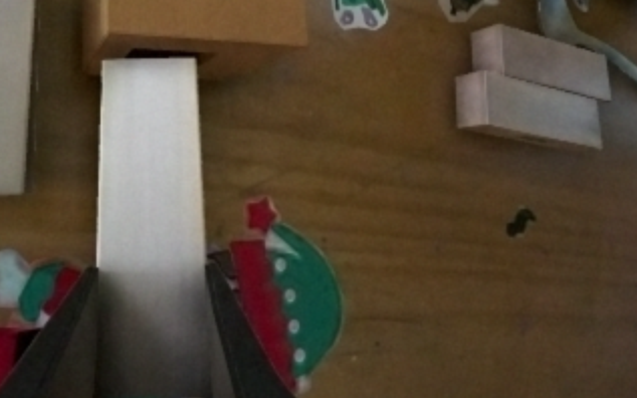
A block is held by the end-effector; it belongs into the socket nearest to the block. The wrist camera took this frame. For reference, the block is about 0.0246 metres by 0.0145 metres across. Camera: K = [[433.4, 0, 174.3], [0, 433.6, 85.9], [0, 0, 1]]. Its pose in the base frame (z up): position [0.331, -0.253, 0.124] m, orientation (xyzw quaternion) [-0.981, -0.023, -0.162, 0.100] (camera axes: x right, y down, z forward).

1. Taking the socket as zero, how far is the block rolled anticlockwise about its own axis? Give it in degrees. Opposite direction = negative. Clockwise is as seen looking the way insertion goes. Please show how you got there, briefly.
Across its leading end, its midline runs from (105, 68) to (194, 66)
Matched to the socket, that would run from (105, 63) to (191, 71)
So it's rolled about 17° anticlockwise
Answer: +17
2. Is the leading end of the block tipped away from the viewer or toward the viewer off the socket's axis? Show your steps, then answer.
If it were straight, the block would be seen about 77° from end-on
It's seen about 68° from end-on
Its back end leans 77 - 68 = 9° toward the viewer, so its leading end points away from the viewer
Answer: away
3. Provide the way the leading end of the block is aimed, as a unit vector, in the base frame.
[0.00, 0.99, -0.15]
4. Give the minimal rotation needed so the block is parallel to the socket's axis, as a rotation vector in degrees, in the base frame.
[8, 0, 3]
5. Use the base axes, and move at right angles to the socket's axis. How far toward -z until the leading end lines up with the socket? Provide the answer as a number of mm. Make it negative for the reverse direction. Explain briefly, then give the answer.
Move to the right ≈ 5.5 mm, along [0.95, 0.05, 0.30]
Move away from the viewer ≈ 8.9 mm, along [0.30, 0.01, -0.95]
z: 5.5 × 0.3 + 8.9 × -0.95 = -6.8 mm
Answer: +6.8
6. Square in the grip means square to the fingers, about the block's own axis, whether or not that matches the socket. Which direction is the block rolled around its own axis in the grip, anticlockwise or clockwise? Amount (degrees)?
1° clockwise
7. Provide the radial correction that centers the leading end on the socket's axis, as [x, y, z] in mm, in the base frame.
[7.9, 0.4, -6.8]
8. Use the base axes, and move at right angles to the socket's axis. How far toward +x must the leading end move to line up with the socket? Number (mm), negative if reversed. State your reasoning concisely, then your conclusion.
Move to the right ≈ 5.5 mm, along [0.95, 0.05, 0.30]
Move away from the viewer ≈ 8.9 mm, along [0.30, 0.01, -0.95]
x: 5.5 × 0.95 + 8.9 × 0.3 = 7.9 mm
Answer: +7.9
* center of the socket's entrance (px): (169, 57)
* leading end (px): (150, 67)
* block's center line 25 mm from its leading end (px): (151, 158)
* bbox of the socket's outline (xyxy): [120, 48, 220, 66]
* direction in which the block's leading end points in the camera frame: [-0.03, -0.94, 0.34]
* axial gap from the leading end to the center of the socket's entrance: 5.0 mm
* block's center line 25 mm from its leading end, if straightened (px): (152, 160)
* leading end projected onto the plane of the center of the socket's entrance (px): (149, 50)
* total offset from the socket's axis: 10.4 mm
